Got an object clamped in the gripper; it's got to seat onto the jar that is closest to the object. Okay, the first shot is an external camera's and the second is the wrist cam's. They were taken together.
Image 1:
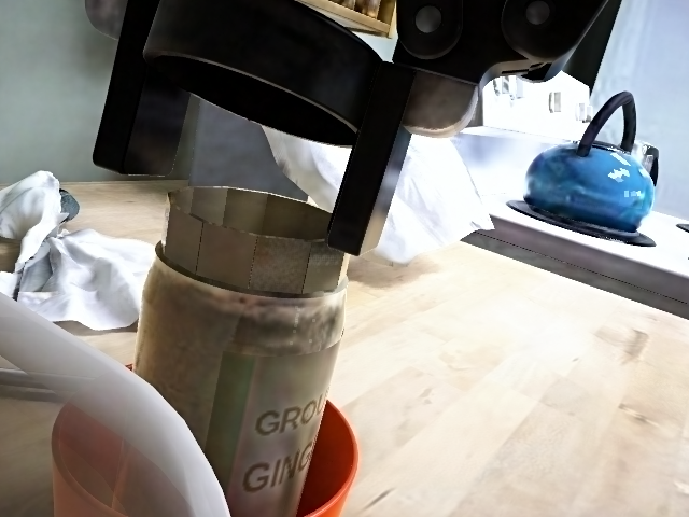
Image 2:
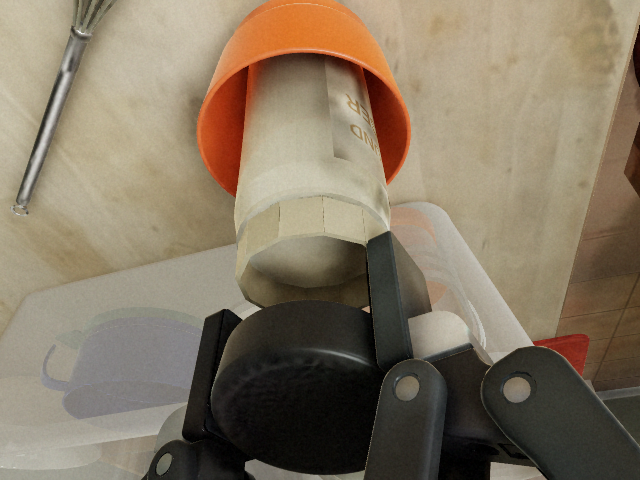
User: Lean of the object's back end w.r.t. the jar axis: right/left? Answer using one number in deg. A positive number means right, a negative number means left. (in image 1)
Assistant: 9

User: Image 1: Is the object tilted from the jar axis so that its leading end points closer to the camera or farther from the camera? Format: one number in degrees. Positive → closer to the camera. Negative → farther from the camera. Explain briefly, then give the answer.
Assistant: If it were straight, the object would be seen about 86° from end-on
It's seen about 99° from end-on
Its back end leans 99 - 86 = 13° farther from the camera, so its leading end points closer to the camera
Final answer: 13

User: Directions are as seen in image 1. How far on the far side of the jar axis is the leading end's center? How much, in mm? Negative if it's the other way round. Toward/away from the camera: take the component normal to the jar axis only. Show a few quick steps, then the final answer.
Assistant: Image 1: leading end at [258, 107], jar at [263, 211]
Image 2: leading end at [318, 368], jar at [314, 281]
Let g be the gap along the axis, d the offset away from image 1's camera, and s the offset to the right in image 1
s ≈ -5.0 mm
In image 1 it looks 20.9 mm out along the axis: 0.97 g + 0.23 d = 20.9
In image 2 it looks 0.2 mm across the axis (right is positive): -0.81 d + 0.58 s = 0.2
Solving: g = 22.5 mm, d = -3.8 mm
Final answer: -3.8

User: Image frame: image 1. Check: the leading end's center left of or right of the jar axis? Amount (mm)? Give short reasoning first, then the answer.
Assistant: Leading end at [258, 107], jar at [263, 211]
Gap along the axis ≈ 22.5 mm
Pushed straight on, it lands at [240, 210]
Its miss has a component of 22.5 px left
Scale that way ≈ 4.54 px/mm
Offset = 22.5 / 4.54 = 5.0 mm
Final answer: left, 5.0 mm
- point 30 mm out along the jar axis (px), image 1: [288, 75]
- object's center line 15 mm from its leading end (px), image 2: [313, 420]
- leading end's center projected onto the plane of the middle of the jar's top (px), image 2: [315, 294]

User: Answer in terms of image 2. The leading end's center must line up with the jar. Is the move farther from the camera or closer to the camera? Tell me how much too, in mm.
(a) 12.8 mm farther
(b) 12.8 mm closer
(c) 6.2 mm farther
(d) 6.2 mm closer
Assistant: d

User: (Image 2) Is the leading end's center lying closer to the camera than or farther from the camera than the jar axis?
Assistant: farther

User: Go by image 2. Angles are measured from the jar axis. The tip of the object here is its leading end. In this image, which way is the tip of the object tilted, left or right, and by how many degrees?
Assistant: Right, 6 degrees

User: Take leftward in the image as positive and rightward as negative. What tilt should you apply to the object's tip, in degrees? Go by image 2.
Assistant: 6°
